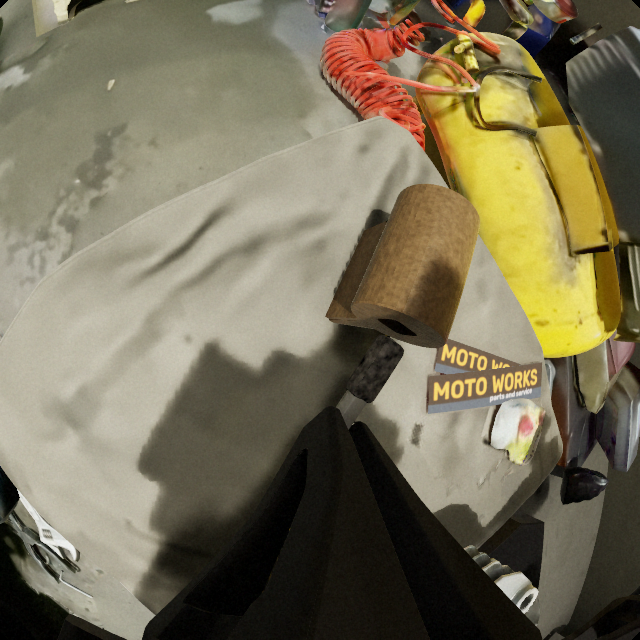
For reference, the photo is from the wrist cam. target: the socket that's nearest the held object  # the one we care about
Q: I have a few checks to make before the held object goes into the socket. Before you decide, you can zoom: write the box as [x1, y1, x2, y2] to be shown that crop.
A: [290, 230, 490, 430]
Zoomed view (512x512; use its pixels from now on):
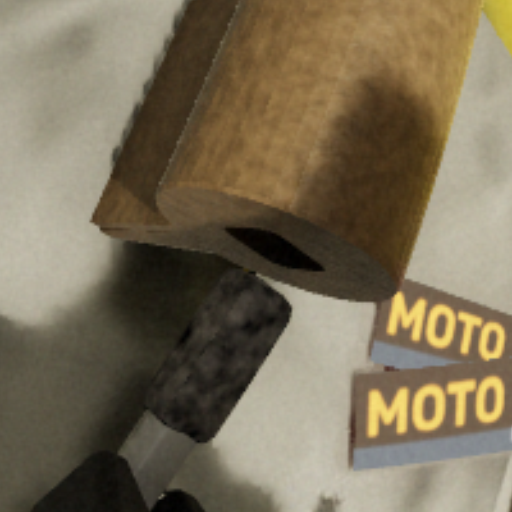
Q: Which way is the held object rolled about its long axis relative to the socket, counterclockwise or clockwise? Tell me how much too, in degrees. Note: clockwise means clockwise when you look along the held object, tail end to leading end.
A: clockwise, 1 deg
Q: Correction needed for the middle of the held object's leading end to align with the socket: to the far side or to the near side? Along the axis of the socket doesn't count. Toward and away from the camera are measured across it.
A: far side
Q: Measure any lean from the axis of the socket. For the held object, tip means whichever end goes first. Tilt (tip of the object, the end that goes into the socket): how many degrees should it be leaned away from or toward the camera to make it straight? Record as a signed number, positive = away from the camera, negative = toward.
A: 5°
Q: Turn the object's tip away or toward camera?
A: away
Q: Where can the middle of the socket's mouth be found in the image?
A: (274, 249)
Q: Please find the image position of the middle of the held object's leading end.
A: (264, 283)
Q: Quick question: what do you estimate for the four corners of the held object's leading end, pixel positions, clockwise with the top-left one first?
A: (225, 258), (258, 273), (302, 308), (268, 292)
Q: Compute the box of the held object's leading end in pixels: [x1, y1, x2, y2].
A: [225, 258, 302, 308]
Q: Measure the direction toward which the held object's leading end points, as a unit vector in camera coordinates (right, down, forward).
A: [0.55, -0.84, 0.05]
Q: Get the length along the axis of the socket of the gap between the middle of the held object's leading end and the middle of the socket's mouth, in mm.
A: 6 mm
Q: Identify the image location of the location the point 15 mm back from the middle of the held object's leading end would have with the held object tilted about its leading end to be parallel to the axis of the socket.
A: (214, 402)
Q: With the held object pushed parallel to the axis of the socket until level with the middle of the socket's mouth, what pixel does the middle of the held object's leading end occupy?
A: (281, 239)
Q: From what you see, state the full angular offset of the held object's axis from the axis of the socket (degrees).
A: 11 deg
